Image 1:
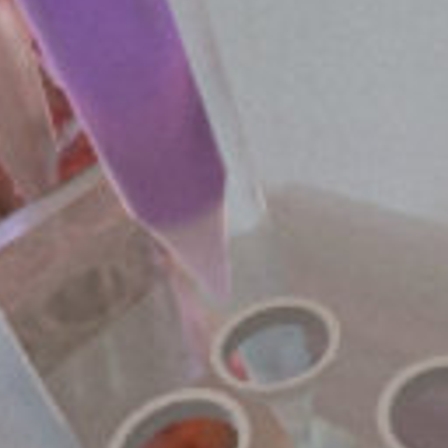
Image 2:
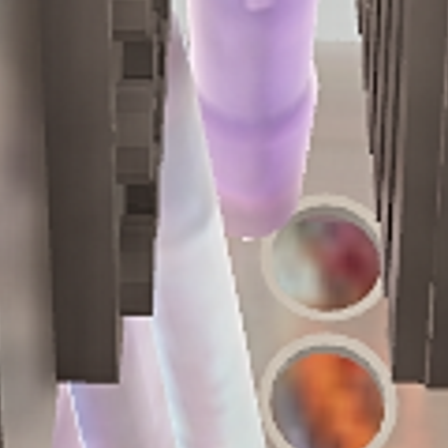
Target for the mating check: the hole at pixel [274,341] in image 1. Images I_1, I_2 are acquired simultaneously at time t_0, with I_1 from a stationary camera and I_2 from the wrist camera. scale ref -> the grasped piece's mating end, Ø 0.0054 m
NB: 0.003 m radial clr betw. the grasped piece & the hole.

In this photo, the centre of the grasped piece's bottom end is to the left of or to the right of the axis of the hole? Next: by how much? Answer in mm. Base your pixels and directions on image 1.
Left, 3.9 mm
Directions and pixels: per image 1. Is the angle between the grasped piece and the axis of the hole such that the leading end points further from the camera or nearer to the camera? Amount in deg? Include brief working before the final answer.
If it were straight, the grasped piece would be seen about 52° from end-on
It's seen about 48° from end-on
Its top leans 52 - 48 = 4° nearer to the camera, so its leading end points further from the camera
=> Further, 4 deg
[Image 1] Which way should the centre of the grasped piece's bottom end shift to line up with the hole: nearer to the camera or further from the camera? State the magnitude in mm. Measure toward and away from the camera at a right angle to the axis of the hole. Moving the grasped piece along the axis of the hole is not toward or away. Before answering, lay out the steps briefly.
Image 1: leading end at [225, 302], hole at [274, 341]
Image 2: leading end at [246, 234], hole at [326, 256]
Let g be the gap along the axis, d the offset away from image 1's camera, and s the offset to the right in image 1
s ≈ -3.9 mm
In image 1 it looks 5.6 mm out along the axis: 0.75 g + 0.66 d + 0.02 s = 5.6
In image 2 it looks -8.4 mm across the axis (right is positive): -0.82 d + 0.57 s = -8.4
Solving: g = 0.9 mm, d = 7.5 mm
=> Nearer, 7.5 mm
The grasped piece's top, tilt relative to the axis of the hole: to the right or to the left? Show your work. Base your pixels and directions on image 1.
Leading end at [225, 302]
30 mm back along its center line: [119, 56]
If it were straight, that would be at [141, 39]
The difference has a component of 25.5 px to the left
At about 11.84 px/mm, that's 25.5 / 11.84 = 2.2 mm
Its top leans asin(2.2 / 30) = 4° that way, so its leading end points to the right
=> Left
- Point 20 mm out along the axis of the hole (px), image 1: [228, 176]
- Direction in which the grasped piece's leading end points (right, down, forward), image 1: [0.22, 0.70, 0.68]
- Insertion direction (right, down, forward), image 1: [0.17, 0.77, 0.62]
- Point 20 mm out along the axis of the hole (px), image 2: [334, 177]
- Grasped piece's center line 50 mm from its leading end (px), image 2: [251, 57]
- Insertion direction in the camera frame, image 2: [0.04, 0.53, 0.85]
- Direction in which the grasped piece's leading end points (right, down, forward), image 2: [0.03, 0.44, 0.90]
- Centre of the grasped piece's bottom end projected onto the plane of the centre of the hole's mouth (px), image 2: [246, 237]
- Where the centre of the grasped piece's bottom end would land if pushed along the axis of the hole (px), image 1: [227, 307]
